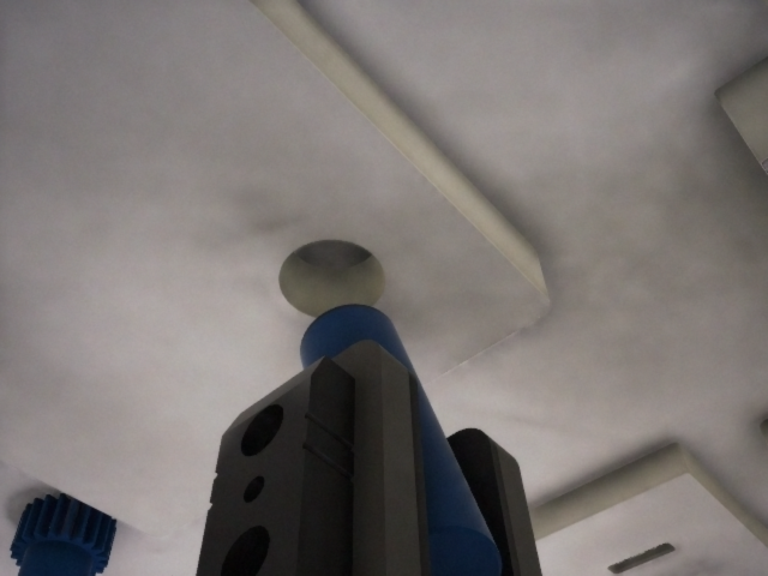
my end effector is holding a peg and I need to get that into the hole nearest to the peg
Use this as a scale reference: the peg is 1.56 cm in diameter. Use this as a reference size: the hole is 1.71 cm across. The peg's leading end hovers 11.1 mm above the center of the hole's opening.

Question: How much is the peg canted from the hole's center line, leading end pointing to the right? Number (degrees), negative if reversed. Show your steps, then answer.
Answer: Leading end at (348, 346)
10 mm back along its center line: (361, 381)
If it were straight, that would be at (348, 394)
The difference has a component of 12.4 px to the right
At about 6.79 px/mm, that's 12.4 / 6.79 = 1.8 mm
Its tail end leans asin(1.8 / 10) = 10° that way, so its leading end points to the left
So: -10
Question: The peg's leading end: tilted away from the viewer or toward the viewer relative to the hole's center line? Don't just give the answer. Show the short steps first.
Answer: Leading end at (348, 346)
10 mm back along its center line: (361, 381)
If it were straight, that would be at (348, 394)
The difference has a component of 10.8 px toward the viewer
At about 4.55 px/mm, that's 10.8 / 4.55 = 2.4 mm
Its tail end leans asin(2.4 / 10) = 14° that way, so its leading end points away from the viewer
So: away
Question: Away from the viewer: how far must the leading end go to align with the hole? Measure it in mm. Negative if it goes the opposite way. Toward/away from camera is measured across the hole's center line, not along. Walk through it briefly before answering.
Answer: Leading end at (348, 346), hole at (332, 281)
Gap along the axis ≈ 11.1 mm
Pushed straight in, it lands at (349, 298)
Its miss has a component of 16.6 px away from the viewer
Scale that way ≈ 4.52 px/mm
Offset = 16.6 / 4.52 = 3.7 mm
So: -3.7
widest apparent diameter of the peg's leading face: 99 px
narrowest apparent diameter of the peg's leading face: 83 px
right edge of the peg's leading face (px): (397, 342)
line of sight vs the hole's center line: 41 deg
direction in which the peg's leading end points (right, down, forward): [-0.22, -0.46, 0.86]
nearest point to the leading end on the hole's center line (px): (330, 329)
